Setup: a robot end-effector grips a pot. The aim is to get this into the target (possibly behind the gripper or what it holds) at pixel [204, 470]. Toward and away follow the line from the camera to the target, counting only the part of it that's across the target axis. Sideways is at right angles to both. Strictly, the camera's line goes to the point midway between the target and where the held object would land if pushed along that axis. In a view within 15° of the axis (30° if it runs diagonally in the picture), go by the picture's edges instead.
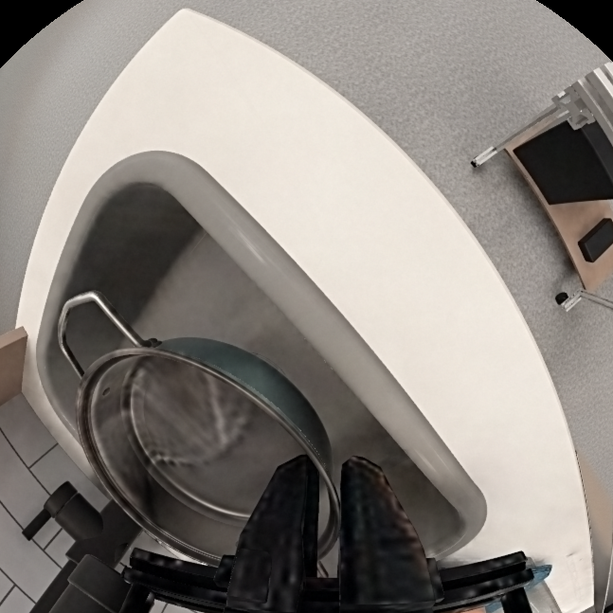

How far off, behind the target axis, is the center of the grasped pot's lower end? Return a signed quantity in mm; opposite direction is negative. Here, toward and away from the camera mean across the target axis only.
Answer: -27

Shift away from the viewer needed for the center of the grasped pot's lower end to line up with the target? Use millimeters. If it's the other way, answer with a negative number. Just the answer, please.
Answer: +27

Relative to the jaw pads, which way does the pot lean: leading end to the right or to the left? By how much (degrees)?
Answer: 6.7 degrees right
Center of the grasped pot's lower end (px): (219, 443)
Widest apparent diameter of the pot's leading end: 212 px
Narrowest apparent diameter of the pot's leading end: 149 px
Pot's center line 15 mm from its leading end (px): (202, 468)
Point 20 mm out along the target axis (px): (183, 500)
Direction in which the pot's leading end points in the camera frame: [0.18, -0.38, 0.91]
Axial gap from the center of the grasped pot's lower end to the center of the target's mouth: 5 mm
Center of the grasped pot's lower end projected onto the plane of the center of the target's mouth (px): (224, 436)
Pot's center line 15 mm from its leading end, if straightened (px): (202, 468)
